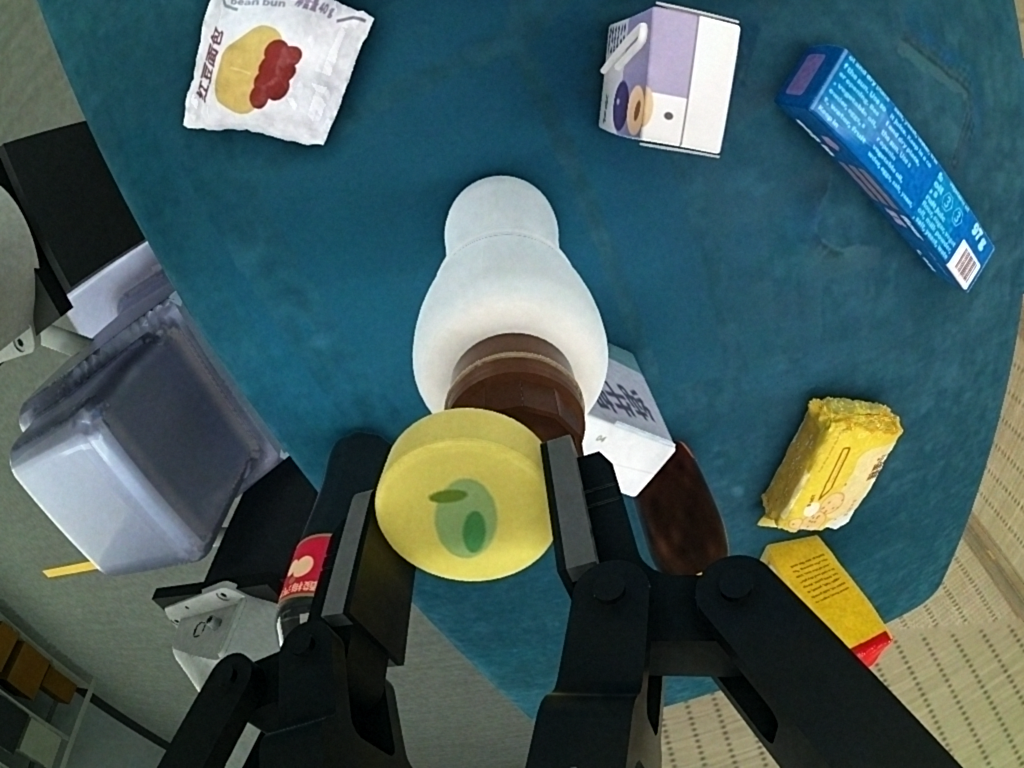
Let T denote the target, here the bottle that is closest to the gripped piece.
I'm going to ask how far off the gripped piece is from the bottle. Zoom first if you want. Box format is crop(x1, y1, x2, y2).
crop(290, 210, 640, 560)
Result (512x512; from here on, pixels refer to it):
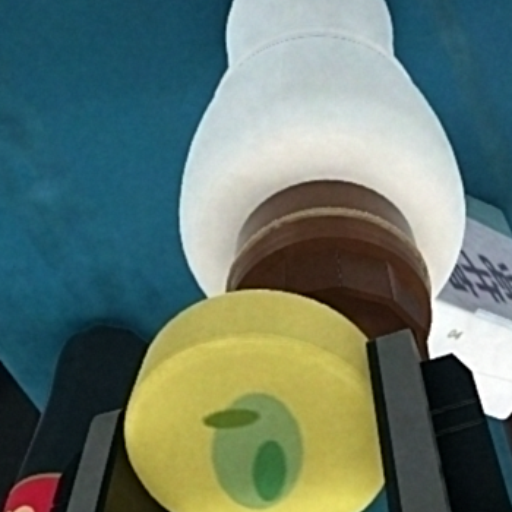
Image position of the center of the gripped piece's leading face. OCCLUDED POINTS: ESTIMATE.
(264, 394)
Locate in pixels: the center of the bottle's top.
(333, 368)
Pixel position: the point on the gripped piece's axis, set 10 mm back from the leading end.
(259, 433)
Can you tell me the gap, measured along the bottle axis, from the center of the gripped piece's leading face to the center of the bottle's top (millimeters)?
8.9 mm
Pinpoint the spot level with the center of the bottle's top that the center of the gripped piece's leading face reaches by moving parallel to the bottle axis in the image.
(265, 359)
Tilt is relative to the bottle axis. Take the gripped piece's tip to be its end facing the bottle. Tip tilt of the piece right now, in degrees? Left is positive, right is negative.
-3°
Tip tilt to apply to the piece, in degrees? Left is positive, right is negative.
+3°
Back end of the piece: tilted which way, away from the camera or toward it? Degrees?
Toward the camera, 6°
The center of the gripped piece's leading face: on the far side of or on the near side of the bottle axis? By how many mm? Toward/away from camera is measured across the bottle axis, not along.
near side, 2.2 mm
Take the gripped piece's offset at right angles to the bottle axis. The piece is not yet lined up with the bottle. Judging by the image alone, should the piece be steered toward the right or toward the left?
Toward the right
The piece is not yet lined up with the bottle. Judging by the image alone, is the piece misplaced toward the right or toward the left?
Toward the left
